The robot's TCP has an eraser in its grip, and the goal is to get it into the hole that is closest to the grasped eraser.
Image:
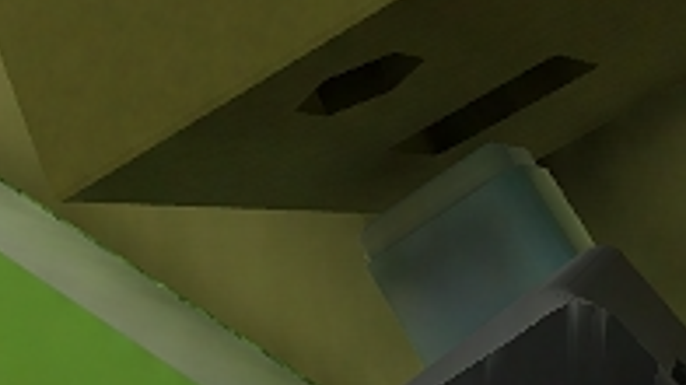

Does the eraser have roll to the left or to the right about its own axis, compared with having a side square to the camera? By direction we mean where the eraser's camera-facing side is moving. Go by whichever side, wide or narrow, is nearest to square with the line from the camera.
Left
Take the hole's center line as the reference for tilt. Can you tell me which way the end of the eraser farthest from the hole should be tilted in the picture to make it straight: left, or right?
Left
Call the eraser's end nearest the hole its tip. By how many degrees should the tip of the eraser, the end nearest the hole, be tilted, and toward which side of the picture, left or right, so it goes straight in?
7° to the right
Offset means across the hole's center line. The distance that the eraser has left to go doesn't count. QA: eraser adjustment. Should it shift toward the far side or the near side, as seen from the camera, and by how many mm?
Near side, 4.3 mm
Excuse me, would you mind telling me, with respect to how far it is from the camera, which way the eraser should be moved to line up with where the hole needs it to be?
Nearer the camera
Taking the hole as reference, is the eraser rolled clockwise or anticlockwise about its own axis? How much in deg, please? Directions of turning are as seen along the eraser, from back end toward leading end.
6° clockwise
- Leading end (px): [439, 187]
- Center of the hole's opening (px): [493, 107]
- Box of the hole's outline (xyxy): [384, 53, 601, 156]
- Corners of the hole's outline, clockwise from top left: [384, 150], [555, 53], [601, 65], [437, 156]
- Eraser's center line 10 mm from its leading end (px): [500, 288]
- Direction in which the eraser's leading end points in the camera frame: [-0.48, -0.82, 0.32]
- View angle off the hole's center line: 76°
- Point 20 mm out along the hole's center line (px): [596, 328]
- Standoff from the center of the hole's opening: 3.4 mm
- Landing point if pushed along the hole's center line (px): [423, 152]
